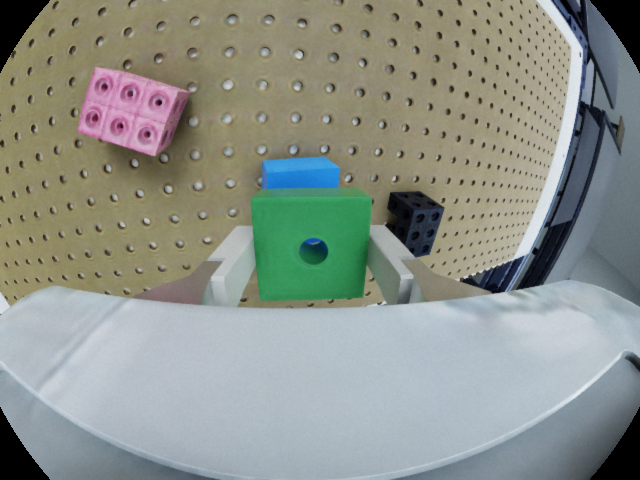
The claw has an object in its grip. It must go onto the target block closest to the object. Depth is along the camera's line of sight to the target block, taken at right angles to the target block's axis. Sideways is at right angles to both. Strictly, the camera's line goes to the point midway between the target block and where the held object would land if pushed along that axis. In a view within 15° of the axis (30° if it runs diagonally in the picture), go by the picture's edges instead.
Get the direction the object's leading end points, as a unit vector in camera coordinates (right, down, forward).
[-0.04, -0.34, 0.94]
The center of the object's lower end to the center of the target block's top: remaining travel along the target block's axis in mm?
25.5 mm
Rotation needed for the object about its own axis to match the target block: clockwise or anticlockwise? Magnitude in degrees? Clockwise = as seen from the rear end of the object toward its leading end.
0°
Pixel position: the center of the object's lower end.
[311, 234]
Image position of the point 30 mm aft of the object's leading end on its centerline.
[311, 252]
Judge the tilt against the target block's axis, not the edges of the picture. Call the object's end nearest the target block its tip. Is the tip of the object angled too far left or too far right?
Too far right
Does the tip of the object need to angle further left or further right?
Further left
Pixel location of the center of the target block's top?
[301, 211]
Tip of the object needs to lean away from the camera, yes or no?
No
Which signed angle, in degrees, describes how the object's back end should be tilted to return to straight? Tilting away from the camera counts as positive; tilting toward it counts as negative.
+19°
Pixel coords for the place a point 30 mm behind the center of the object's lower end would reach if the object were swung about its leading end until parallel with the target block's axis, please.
[326, 262]
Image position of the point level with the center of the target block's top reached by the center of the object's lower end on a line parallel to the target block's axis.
[301, 216]
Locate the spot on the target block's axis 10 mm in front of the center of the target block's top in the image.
[304, 217]
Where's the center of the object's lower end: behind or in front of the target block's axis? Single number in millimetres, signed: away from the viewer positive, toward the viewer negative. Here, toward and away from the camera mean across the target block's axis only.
4.2
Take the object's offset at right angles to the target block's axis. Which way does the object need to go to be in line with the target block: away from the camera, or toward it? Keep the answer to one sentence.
It needs to go toward the camera.
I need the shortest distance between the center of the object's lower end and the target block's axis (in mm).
4.7 mm
